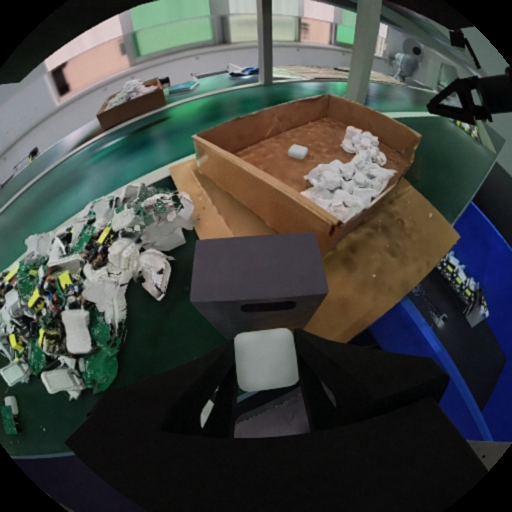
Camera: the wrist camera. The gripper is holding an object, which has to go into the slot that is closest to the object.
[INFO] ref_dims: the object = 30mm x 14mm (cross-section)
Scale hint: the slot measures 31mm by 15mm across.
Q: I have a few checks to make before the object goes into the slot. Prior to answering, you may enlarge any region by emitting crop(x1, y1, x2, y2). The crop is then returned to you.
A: crop(180, 280, 330, 430)
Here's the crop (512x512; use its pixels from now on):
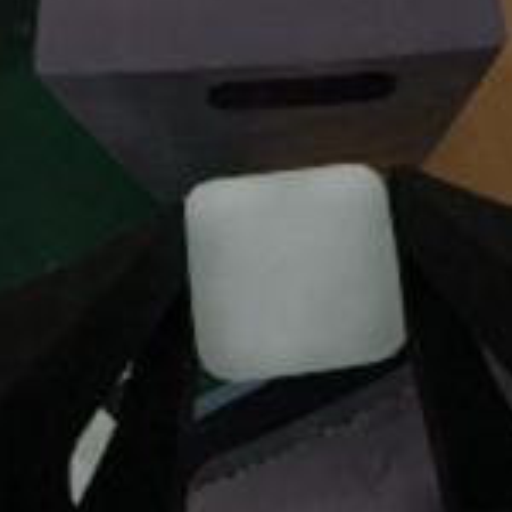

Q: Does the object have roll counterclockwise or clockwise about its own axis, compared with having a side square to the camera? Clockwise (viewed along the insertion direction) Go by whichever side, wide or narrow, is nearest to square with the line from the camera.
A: Clockwise

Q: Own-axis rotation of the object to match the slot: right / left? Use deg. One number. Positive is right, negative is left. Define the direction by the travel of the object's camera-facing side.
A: -4

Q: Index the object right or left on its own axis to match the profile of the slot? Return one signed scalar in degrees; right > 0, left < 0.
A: -4

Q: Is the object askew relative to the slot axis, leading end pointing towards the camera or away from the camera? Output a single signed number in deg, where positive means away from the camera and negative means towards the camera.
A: -3

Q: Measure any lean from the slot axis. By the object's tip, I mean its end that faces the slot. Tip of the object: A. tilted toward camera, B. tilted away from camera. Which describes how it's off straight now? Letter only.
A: A

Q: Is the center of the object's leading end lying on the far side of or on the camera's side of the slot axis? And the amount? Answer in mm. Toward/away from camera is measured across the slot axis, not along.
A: Camera's side, 2.9 mm

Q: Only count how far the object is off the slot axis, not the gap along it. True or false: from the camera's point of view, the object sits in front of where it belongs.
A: True

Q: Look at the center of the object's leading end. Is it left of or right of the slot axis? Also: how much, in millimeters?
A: Left, 4.2 mm

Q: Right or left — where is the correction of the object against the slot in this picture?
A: Right

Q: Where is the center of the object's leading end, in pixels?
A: (280, 174)

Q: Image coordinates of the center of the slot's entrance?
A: (302, 93)

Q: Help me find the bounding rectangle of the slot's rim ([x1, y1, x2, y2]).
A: [204, 72, 400, 110]

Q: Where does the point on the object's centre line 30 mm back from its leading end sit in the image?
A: (307, 371)

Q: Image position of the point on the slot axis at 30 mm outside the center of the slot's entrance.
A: (316, 280)

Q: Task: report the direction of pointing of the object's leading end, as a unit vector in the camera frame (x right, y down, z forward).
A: [-0.12, -0.86, 0.49]

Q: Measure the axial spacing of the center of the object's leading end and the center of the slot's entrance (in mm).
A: 13.7 mm

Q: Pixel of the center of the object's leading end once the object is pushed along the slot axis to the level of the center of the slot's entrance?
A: (275, 89)

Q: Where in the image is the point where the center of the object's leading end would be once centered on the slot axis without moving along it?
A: (308, 176)

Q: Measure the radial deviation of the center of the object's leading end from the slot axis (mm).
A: 5.1 mm
